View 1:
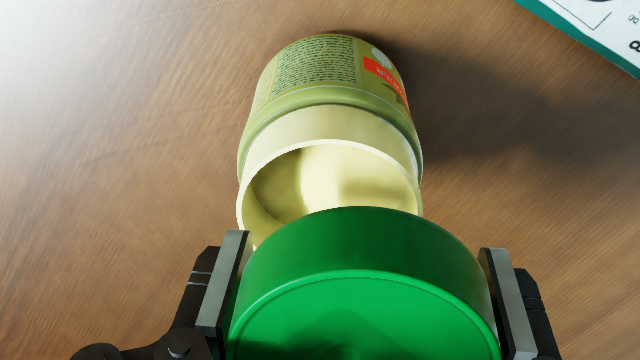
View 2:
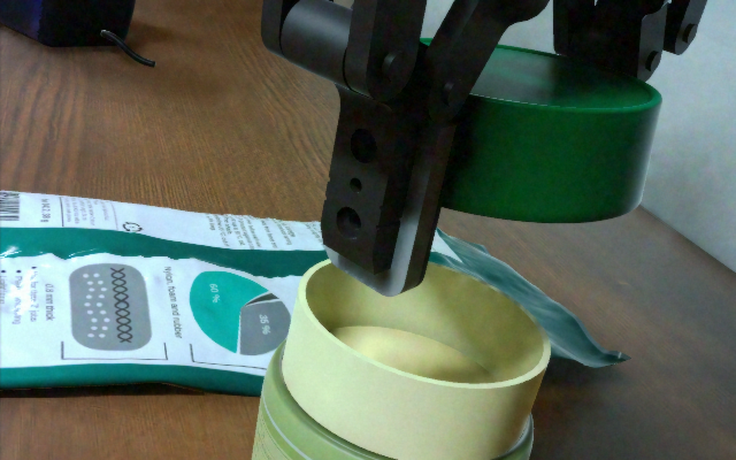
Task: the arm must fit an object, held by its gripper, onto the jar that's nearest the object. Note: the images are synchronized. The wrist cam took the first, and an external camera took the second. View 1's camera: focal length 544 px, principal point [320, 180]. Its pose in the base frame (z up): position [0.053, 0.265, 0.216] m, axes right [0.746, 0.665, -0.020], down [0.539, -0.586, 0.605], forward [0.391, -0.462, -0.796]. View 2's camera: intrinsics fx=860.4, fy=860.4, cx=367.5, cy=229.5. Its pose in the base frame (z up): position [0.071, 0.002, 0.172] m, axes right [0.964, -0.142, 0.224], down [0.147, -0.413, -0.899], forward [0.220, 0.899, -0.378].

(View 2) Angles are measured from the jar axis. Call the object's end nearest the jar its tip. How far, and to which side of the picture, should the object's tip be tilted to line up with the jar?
5.9° to the left

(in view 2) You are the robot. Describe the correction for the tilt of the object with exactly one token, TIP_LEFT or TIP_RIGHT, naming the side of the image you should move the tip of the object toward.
TIP_LEFT

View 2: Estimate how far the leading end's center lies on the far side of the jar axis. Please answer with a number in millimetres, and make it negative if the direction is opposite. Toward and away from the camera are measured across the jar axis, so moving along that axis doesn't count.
8

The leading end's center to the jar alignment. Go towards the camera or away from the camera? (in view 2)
towards

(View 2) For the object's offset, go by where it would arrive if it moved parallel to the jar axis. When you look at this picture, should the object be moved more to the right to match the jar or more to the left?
left
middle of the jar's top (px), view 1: [329, 217]
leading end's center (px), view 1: [362, 306]
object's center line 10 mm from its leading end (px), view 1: [361, 334]
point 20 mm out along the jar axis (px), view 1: [328, 261]
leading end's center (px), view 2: [489, 166]
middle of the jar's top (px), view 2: [425, 312]
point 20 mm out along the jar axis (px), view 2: [446, 237]
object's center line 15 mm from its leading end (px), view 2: [501, 102]
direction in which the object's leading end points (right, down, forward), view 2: [-0.12, 0.92, 0.38]
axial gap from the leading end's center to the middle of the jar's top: 37 mm
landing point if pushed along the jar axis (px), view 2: [448, 304]
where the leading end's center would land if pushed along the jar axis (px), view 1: [357, 218]

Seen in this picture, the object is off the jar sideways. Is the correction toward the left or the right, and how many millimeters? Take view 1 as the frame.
Toward the left, 9 mm

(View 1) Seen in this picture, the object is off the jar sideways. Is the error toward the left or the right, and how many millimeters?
Toward the right, 9 mm
